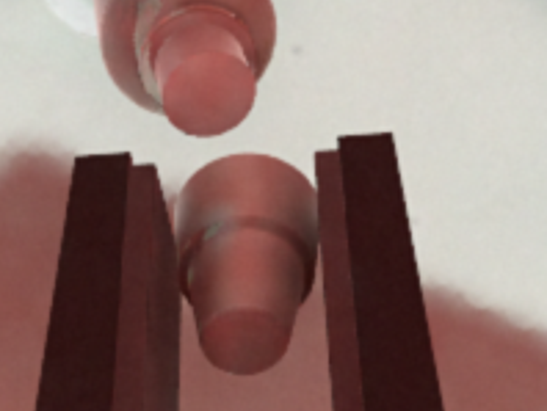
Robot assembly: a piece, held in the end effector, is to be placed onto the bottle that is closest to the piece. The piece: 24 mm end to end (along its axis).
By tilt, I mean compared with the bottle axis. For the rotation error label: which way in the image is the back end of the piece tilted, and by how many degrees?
Left, 12°

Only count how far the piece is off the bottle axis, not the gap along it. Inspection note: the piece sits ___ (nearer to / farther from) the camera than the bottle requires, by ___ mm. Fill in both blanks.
Farther from, 7.1 mm
